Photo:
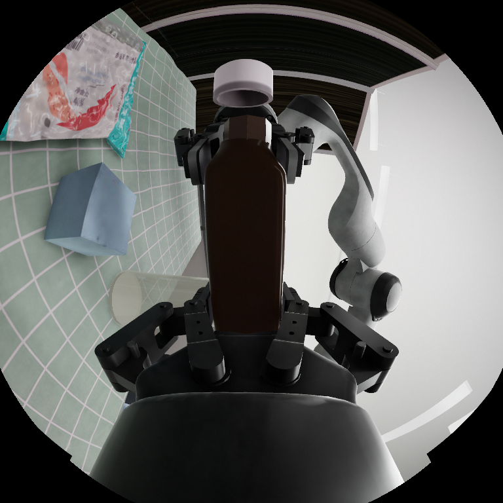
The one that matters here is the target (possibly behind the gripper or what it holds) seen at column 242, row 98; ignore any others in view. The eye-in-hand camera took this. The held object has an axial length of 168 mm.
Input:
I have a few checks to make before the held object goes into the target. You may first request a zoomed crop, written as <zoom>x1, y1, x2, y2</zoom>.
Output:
<zoom>120, 60, 340, 280</zoom>
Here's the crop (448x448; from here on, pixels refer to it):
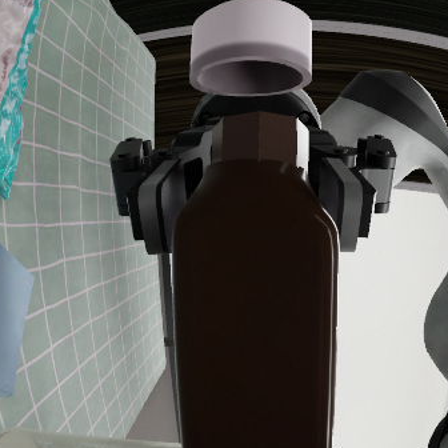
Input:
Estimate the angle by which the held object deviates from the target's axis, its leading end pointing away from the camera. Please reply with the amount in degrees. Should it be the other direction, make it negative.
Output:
+8
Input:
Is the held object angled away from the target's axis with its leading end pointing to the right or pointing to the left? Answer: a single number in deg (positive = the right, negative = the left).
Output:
+1
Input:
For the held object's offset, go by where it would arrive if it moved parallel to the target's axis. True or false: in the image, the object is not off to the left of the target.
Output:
True
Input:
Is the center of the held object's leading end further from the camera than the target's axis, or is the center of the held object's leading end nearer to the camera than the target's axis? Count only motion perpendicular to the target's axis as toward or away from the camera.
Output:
further
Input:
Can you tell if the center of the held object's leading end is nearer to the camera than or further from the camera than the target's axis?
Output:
further
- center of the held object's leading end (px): (260, 128)
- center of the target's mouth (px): (250, 78)
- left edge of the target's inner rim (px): (197, 81)
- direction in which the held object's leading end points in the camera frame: [0.01, -0.95, -0.30]
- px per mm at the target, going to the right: 3.3
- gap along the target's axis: 15.6 mm
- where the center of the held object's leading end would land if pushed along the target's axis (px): (260, 85)
